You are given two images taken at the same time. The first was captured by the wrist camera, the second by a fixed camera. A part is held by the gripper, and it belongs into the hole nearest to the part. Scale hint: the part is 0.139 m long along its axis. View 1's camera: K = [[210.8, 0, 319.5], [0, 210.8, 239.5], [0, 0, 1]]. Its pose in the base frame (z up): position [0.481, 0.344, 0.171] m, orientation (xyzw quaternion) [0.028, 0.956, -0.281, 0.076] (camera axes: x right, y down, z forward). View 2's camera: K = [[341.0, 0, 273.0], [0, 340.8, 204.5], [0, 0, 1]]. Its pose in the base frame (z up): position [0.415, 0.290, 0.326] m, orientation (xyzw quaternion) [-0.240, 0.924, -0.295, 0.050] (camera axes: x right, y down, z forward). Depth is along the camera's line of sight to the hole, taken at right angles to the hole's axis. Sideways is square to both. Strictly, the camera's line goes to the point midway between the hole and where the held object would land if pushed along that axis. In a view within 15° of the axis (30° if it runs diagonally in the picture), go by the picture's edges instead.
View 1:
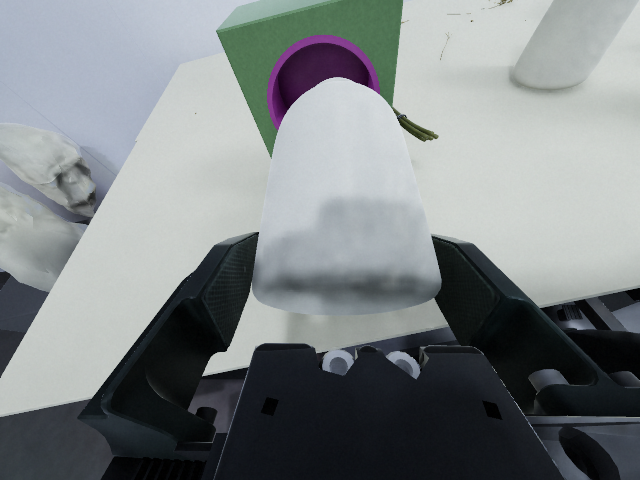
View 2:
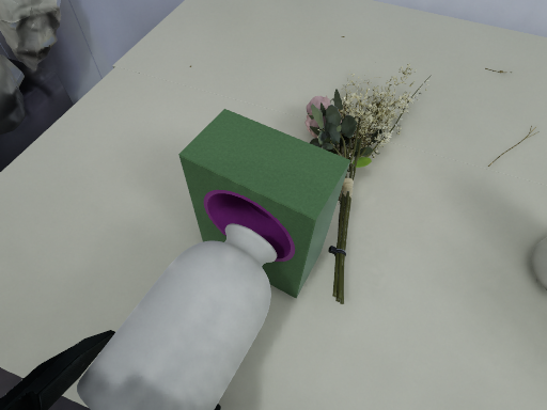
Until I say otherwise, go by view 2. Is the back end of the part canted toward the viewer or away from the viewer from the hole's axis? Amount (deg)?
5° away

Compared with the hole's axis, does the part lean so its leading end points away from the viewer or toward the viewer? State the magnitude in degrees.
5° toward

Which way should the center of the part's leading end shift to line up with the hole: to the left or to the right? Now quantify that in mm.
9 mm left

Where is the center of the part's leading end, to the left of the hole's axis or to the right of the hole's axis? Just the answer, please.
right
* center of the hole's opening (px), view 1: [323, 108]
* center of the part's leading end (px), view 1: [335, 112]
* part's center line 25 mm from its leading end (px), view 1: [336, 134]
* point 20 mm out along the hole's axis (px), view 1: [323, 122]
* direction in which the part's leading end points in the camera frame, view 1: [0.01, -0.88, 0.47]
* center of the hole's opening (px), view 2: [247, 228]
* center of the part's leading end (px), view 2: [251, 242]
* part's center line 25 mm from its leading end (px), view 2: [233, 268]
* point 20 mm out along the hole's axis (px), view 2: [234, 247]
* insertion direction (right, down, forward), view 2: [0.49, -0.70, 0.52]
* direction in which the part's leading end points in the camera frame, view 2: [0.51, -0.74, 0.45]
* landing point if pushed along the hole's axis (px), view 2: [257, 233]
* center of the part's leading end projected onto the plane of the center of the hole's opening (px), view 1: [335, 106]
